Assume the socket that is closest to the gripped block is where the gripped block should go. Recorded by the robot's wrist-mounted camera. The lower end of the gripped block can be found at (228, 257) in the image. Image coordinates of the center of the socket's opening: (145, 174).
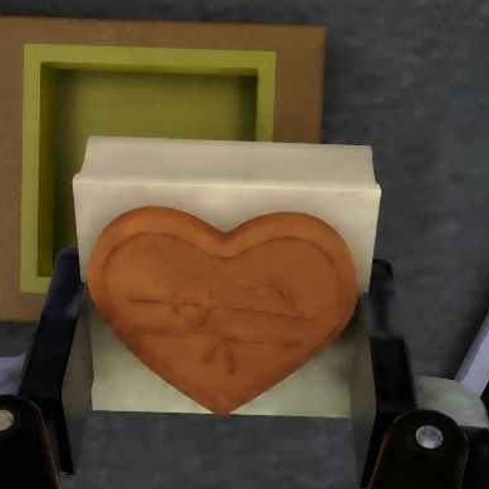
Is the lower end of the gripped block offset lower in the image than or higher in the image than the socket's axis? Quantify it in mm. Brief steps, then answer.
Leading end at (228, 257), socket at (145, 174)
Gap along the axis ≈ 38.1 mm
Pushed straight in, it lands at (241, 246)
Its miss has a component of 72.2 px down in the image
Scale that way ≈ 4.18 px/mm
Offset = 72.2 / 4.18 = 17.3 mm
Final answer: lower, 17.3 mm

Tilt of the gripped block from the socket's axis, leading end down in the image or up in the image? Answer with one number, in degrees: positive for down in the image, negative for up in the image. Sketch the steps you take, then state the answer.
Leading end at (228, 257)
20 mm back along its center line: (224, 318)
If it were straight, that would be at (218, 265)
The difference has a component of 53.7 px down in the image
At about 5.63 px/mm, that's 53.7 / 5.63 = 9.5 mm
Its back end leans asin(9.5 / 20) = 28° that way, so its leading end points up in the image
Final answer: -28

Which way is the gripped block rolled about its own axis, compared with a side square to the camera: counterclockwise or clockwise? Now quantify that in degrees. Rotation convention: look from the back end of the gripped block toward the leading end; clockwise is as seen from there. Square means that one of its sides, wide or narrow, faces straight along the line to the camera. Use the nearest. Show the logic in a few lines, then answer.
Across its leading end, its midline runs from (98, 253) to (357, 261)
Square to the camera, that would run from (97, 249) to (357, 265)
So it's rolled about 2° counterclockwise
Final answer: counterclockwise, 2°

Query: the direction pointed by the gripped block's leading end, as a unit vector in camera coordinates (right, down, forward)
[0.00, -0.55, 0.84]

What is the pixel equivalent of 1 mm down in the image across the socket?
4.2

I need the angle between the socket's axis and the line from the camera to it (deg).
10°
